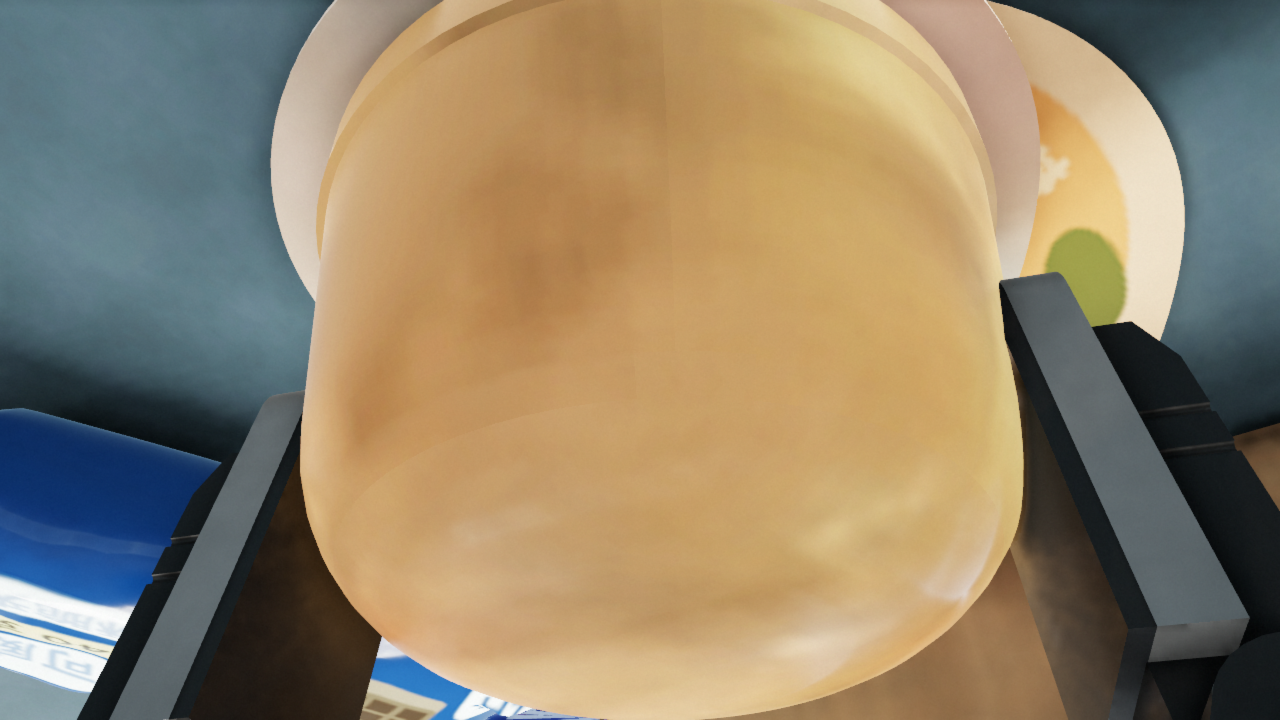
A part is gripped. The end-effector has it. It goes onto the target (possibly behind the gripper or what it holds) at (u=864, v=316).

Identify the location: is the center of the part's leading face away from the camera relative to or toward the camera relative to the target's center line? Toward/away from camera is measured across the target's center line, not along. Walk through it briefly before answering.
Leading end at [673, 251], target at [864, 316]
Gap along the axis ≈ 9.1 mm
Pushed straight on, it lands at [672, 212]
Its miss has a component of 138.8 px toward the camera
Scale that way ≈ 6.04 px/mm
Offset = 138.8 / 6.04 = 23.0 mm
Final answer: toward

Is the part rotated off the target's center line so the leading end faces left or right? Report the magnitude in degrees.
right, 1°

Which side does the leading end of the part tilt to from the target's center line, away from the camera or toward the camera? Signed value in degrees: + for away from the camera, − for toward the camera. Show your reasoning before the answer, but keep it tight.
If it were straight, the part would be seen about 34° from end-on
It's seen about 44° from end-on
Its rear end leans 44 - 34 = 10° away from the camera, so its leading end points toward the camera
Final answer: -10
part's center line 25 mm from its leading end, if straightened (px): [678, 391]
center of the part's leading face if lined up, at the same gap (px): [876, 358]
